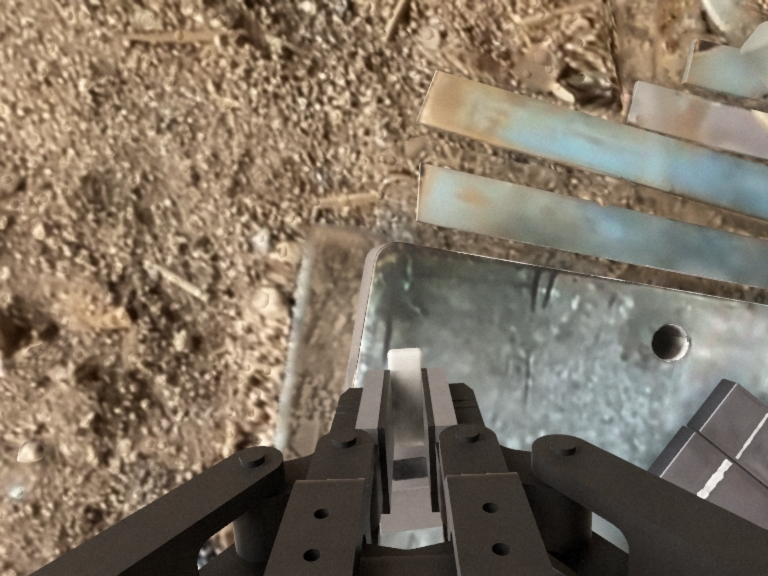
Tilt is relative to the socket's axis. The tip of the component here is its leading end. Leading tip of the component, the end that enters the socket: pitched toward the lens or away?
Toward the lens

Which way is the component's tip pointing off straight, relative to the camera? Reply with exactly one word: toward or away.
toward

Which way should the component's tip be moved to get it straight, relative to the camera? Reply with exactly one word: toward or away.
away

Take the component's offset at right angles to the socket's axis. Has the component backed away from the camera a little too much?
Yes

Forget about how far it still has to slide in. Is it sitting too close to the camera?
No

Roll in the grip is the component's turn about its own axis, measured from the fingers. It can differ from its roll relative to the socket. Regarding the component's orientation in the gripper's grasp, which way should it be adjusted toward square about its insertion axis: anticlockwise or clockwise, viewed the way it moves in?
Clockwise

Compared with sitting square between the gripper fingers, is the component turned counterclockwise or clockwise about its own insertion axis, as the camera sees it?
Counterclockwise

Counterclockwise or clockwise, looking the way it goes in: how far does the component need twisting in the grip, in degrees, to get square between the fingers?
clockwise, 5 degrees

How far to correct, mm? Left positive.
0.6 mm

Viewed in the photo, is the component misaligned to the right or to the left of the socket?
Right

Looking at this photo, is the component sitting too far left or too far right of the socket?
It's sitting too far right.
